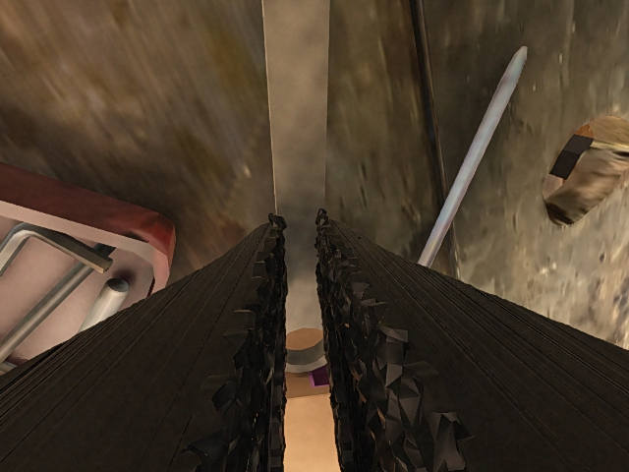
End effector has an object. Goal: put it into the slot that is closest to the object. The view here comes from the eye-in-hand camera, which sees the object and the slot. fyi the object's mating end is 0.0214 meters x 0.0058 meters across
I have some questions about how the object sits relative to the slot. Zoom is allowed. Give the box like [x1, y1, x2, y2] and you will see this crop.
[60, 60, 410, 410]
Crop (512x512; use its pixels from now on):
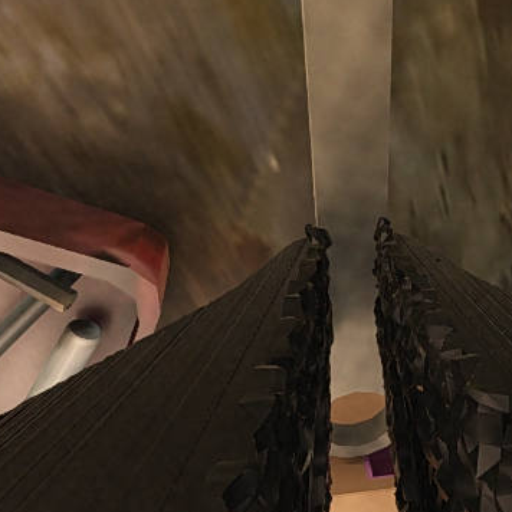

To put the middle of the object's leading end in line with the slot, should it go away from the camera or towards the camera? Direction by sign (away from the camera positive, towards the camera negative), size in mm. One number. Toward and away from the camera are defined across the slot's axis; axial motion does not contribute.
+2.1

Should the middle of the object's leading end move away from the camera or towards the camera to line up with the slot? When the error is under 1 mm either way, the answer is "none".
Away

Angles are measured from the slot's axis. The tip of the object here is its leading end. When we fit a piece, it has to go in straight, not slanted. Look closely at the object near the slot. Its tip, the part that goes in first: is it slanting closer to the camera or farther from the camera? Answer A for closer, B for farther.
B

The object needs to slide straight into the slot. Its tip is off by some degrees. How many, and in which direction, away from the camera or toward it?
5 degrees, away from the camera.

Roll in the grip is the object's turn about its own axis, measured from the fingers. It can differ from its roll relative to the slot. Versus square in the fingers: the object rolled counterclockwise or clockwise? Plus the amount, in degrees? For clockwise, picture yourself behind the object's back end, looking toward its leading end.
6 degrees counterclockwise

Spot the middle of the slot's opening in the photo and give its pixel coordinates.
[423, 455]

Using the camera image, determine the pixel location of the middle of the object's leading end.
[355, 444]

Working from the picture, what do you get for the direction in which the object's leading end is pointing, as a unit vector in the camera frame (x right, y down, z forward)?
[-0.01, 0.85, 0.52]

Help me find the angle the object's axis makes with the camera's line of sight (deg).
38

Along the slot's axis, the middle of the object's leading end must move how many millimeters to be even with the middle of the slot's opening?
2.7 mm

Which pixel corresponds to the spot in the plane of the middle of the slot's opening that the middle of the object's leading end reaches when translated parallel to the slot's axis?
[354, 453]
